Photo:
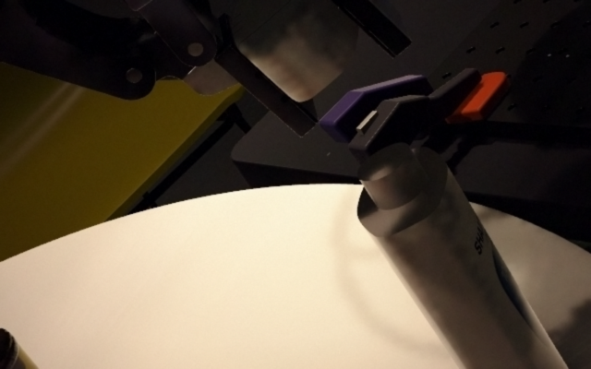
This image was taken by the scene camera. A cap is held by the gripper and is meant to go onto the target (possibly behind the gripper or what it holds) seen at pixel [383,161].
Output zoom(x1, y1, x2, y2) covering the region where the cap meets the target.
zoom(220, 0, 500, 280)
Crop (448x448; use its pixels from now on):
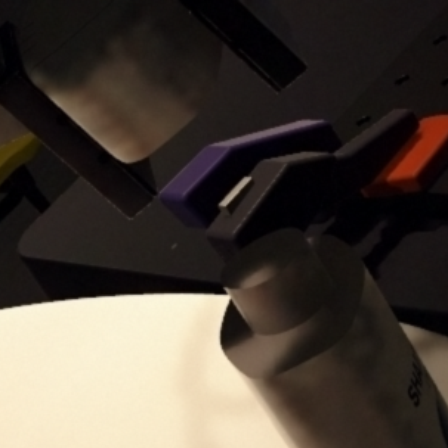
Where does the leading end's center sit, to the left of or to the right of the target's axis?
Right
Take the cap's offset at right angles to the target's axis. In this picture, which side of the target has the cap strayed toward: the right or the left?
It has strayed toward the right.
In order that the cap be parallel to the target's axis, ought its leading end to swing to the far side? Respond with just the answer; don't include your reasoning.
No
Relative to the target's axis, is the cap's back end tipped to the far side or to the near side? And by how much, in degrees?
Near side, 5°
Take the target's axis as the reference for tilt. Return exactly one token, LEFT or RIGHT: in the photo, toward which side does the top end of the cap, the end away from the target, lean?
LEFT
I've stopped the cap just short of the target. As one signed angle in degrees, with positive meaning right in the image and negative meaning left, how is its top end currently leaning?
-13°
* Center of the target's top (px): (261, 257)
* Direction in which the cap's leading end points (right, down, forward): [0.67, 0.57, 0.47]
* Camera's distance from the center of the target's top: 43.0 cm
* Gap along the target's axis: 42 mm
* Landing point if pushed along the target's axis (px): (271, 251)
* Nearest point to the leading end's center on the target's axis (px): (147, 82)
